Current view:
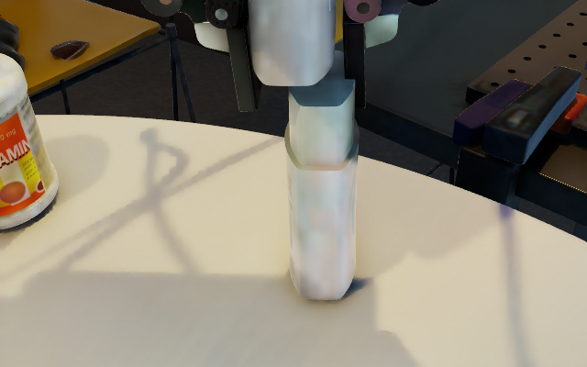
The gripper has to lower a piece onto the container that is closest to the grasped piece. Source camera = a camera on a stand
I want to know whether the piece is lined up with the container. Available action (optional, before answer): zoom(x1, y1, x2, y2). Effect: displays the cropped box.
zoom(220, 0, 410, 190)
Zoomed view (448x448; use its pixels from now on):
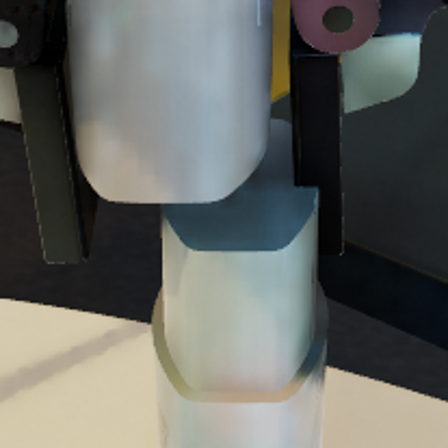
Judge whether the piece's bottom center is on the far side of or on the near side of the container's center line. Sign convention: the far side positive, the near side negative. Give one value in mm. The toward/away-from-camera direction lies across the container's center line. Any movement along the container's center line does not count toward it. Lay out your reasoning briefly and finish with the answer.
Bottom at (173, 136), container at (238, 179)
Gap along the axis ≈ 7.5 mm
Pushed straight on, it lands at (175, 179)
Its miss has a component of 1.9 px to the far side
Scale that way ≈ 3.36 px/mm
Offset = 1.9 / 3.36 = 0.6 mm
Final answer: 0.6
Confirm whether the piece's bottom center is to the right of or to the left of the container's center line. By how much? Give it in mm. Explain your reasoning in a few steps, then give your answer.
Bottom at (173, 136), container at (238, 179)
Gap along the axis ≈ 7.5 mm
Pushed straight on, it lands at (175, 179)
Its miss has a component of 63.7 px left
Scale that way ≈ 6.46 px/mm
Offset = 63.7 / 6.46 = 9.9 mm
Final answer: Left, 9.9 mm
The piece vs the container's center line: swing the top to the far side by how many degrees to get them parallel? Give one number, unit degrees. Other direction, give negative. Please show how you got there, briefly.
If it were straight, the piece would be seen about 61° from end-on
It's seen about 66° from end-on
Its top leans 66 - 61 = 5° to the far side, so its bottom points to the near side
Final answer: -5
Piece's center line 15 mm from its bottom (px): (170, 41)
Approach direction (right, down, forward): [0.03, 0.77, 0.64]
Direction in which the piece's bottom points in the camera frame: [0.02, 0.83, 0.56]
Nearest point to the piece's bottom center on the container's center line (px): (238, 136)
